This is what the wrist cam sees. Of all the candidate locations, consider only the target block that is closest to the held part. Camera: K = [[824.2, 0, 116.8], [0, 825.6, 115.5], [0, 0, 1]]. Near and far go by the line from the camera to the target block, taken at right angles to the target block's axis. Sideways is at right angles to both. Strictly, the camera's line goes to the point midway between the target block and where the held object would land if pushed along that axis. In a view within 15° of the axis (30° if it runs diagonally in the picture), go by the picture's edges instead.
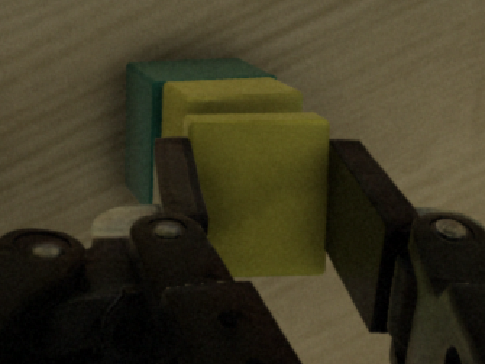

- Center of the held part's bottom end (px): (248, 187)
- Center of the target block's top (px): (242, 165)
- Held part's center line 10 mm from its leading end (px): (258, 199)
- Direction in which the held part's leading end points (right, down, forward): [-0.03, -0.16, 0.99]
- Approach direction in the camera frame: [-0.26, -0.26, 0.93]
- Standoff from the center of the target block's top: 9 mm
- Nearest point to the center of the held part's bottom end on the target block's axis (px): (259, 179)
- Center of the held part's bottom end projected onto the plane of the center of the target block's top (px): (232, 173)
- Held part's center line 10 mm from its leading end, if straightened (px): (269, 204)

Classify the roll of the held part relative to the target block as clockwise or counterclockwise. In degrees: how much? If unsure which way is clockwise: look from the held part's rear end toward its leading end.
1 degree counterclockwise

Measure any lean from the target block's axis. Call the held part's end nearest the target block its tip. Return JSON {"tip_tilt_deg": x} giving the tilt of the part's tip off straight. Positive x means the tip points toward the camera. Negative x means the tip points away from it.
{"tip_tilt_deg": -14}

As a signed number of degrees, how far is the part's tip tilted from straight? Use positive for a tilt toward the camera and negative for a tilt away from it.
-14°

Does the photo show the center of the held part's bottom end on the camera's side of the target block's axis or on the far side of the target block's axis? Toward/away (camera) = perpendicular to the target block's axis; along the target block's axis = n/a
Camera's side

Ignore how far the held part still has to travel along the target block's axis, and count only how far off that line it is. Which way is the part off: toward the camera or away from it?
Toward the camera, 1 mm.

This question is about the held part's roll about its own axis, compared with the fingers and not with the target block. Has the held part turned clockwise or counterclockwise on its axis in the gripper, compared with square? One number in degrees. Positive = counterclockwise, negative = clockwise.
+1
